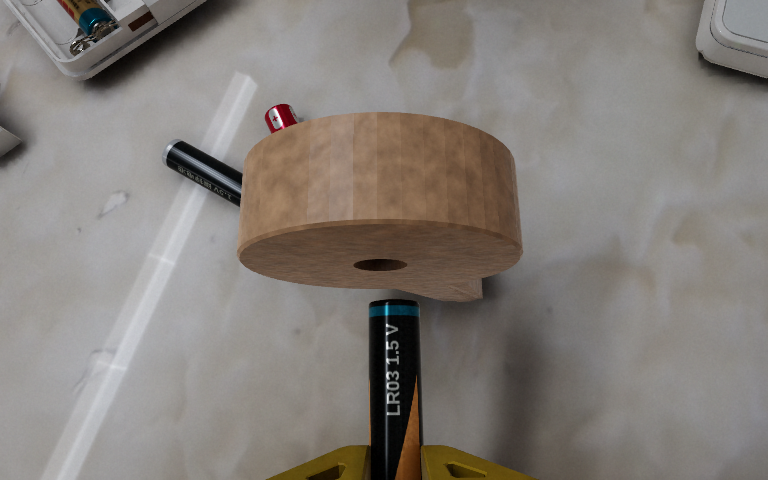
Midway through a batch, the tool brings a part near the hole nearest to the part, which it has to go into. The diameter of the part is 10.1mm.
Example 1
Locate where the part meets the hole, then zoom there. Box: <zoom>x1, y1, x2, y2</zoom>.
<zoom>240, 160, 560, 480</zoom>
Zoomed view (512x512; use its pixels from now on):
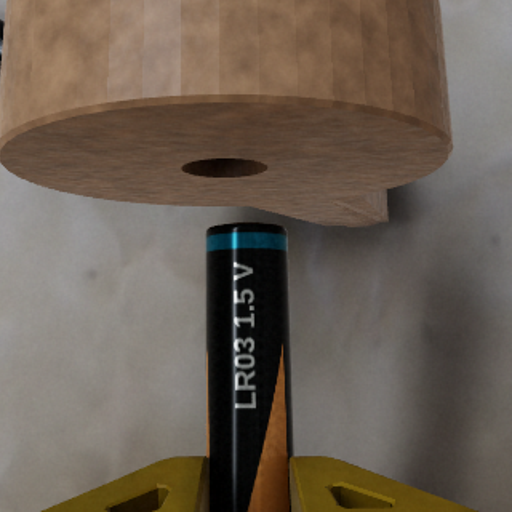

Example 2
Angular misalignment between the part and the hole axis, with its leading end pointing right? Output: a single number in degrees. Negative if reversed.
0

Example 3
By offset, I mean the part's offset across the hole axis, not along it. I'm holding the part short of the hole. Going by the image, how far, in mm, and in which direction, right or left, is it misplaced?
2.6 mm, right

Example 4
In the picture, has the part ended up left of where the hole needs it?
No

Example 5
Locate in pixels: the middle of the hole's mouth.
(224, 168)

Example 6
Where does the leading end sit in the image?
(246, 224)

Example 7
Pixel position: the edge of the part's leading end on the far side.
(245, 230)

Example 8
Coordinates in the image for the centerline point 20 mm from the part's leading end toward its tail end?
(248, 395)

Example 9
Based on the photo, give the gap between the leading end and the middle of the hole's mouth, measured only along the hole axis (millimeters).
7.0

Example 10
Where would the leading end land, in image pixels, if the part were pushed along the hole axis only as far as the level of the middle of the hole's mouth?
(245, 170)

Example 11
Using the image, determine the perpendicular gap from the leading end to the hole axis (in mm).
2.8
